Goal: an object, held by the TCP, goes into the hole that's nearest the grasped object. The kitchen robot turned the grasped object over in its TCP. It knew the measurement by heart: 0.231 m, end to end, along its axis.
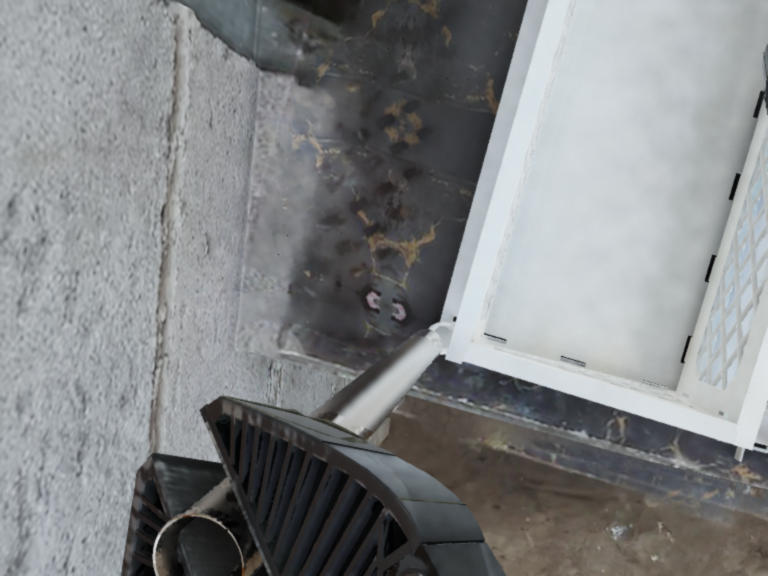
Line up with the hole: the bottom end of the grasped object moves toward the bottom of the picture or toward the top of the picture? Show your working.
Leading end at [426, 344], hole at [441, 338]
Gap along the axis ≈ 102.1 mm
Pushed straight in, it lands at [445, 335]
Its miss has a component of 3.1 px toward the top of the picture
Scale that way ≈ 1.59 px/mm
Offset = 3.1 / 1.59 = 1.9 mm
Final answer: down
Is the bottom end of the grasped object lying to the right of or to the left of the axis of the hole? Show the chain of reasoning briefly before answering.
Leading end at [426, 344], hole at [441, 338]
Gap along the axis ≈ 102.1 mm
Pushed straight in, it lands at [445, 335]
Its miss has a component of 4.3 px to the right
Scale that way ≈ 1.58 px/mm
Offset = 4.3 / 1.58 = 2.7 mm
Final answer: right
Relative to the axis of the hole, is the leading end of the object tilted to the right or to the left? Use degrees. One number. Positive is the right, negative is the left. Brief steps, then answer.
Leading end at [426, 344]
50 mm back along its center line: [408, 362]
If it were straight, that would be at [412, 352]
The difference has a component of 4.2 px to the left
At about 2.4 px/mm, that's 4.2 / 2.4 = 1.8 mm
Its rear end leans asin(1.8 / 50) = 2° that way, so its leading end points to the right
Final answer: 2
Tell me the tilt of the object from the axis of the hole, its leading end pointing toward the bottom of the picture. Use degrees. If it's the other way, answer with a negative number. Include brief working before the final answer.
Leading end at [426, 344]
50 mm back along its center line: [408, 362]
If it were straight, that would be at [412, 352]
The difference has a component of 10.6 px toward the bottom of the picture
At about 2.43 px/mm, that's 10.6 / 2.43 = 4.4 mm
Its rear end leans asin(4.4 / 50) = 5° that way, so its leading end points toward the top of the picture
Final answer: -5
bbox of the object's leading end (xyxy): [410, 329, 442, 360]
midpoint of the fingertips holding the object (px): [223, 439]
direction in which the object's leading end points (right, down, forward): [0.21, -0.06, 0.98]
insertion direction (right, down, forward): [0.18, 0.02, 0.98]
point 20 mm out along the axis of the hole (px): [438, 340]
